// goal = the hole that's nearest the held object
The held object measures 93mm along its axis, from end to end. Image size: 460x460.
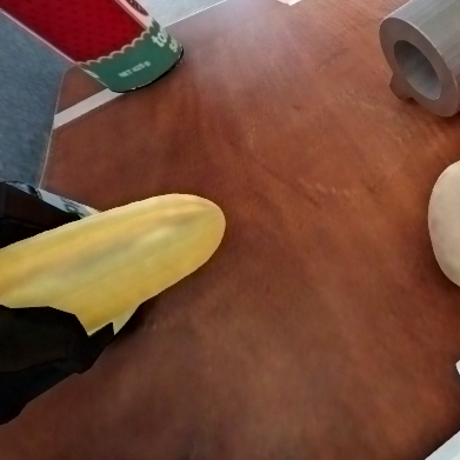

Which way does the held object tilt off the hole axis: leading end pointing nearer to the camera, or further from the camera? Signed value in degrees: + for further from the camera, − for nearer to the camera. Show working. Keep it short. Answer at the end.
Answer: If it were straight, the held object would be seen about 105° from end-on
It's seen about 91° from end-on
Its back end leans 105 - 91 = 14° nearer to the camera, so its leading end points further from the camera
Answer: 14
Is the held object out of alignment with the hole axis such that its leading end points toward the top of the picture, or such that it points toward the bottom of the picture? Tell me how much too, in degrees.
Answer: 16° down
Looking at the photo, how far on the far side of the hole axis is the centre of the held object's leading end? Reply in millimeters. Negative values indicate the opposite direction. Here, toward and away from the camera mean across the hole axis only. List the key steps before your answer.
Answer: Leading end at (222, 212), hole at (416, 71)
Gap along the axis ≈ 96.9 mm
Pushed straight in, it lands at (414, 66)
Its miss has a component of 1.3 px nearer to the camera
Scale that way ≈ 0.91 px/mm
Offset = 1.3 / 0.91 = 1.4 mm
Answer: -1.4
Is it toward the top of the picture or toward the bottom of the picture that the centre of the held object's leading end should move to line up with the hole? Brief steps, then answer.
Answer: Leading end at (222, 212), hole at (416, 71)
Gap along the axis ≈ 96.9 mm
Pushed straight in, it lands at (414, 66)
Its miss has a component of 5.6 px toward the top of the picture
Scale that way ≈ 2.2 px/mm
Offset = 5.6 / 2.2 = 2.5 mm
Answer: down
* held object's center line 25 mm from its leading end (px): (135, 251)
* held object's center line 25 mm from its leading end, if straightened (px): (155, 264)
